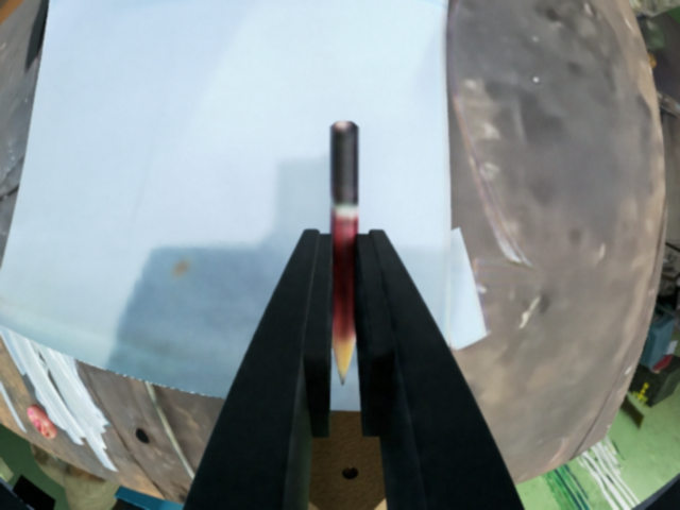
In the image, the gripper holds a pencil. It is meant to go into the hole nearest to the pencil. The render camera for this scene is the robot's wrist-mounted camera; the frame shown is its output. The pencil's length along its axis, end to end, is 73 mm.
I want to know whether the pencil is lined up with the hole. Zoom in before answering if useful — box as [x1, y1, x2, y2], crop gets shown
[210, 220, 500, 510]
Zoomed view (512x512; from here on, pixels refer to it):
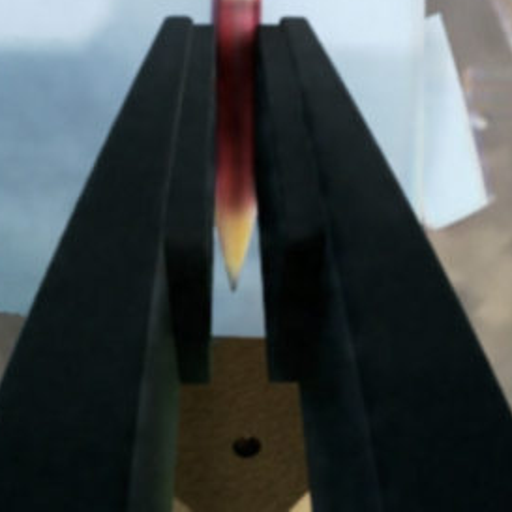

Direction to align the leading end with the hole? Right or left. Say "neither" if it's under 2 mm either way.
neither

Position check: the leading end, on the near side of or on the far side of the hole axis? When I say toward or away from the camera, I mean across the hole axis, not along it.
Near side

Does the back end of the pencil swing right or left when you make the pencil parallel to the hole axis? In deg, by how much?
5 degrees left

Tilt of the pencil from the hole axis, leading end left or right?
Left

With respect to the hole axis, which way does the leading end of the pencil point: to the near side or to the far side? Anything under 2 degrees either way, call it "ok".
ok
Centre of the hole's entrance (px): (246, 446)
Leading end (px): (233, 291)
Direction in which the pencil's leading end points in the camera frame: [-0.01, 0.98, 0.21]

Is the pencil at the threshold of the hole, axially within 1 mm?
No
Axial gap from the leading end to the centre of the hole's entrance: 54 mm
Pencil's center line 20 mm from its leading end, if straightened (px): (224, 188)
